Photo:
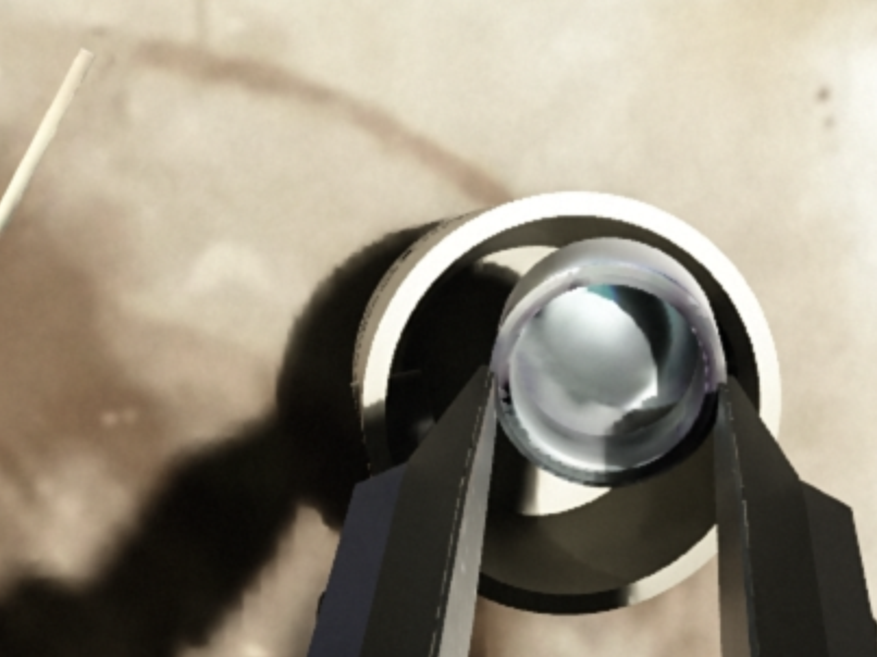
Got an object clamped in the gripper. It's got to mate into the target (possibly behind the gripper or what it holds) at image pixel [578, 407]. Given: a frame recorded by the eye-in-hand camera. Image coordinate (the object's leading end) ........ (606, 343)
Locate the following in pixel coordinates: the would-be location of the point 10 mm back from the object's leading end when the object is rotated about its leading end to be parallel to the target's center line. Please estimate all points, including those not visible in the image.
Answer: (623, 348)

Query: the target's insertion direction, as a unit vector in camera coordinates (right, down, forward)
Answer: [-0.19, -0.12, 0.97]

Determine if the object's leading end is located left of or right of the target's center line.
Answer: right

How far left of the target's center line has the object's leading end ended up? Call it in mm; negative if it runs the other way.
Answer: -2.2

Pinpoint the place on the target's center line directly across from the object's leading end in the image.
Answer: (590, 415)

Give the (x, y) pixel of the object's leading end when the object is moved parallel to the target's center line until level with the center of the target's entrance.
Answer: (592, 338)

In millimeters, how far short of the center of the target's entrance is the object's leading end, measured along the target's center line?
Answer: Can't tell exactly from nearly end-on: about 5 to 25 mm. A side view would settle it.

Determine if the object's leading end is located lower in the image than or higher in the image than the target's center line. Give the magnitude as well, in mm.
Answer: 9.9 mm higher

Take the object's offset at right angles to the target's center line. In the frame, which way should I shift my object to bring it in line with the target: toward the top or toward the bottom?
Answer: bottom

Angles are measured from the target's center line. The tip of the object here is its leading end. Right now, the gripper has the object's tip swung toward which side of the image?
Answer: Right

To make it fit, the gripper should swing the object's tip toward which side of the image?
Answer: Left

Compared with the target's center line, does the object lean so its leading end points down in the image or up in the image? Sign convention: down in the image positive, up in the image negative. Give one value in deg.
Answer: -13

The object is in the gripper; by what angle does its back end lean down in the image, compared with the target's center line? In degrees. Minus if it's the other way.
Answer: 13
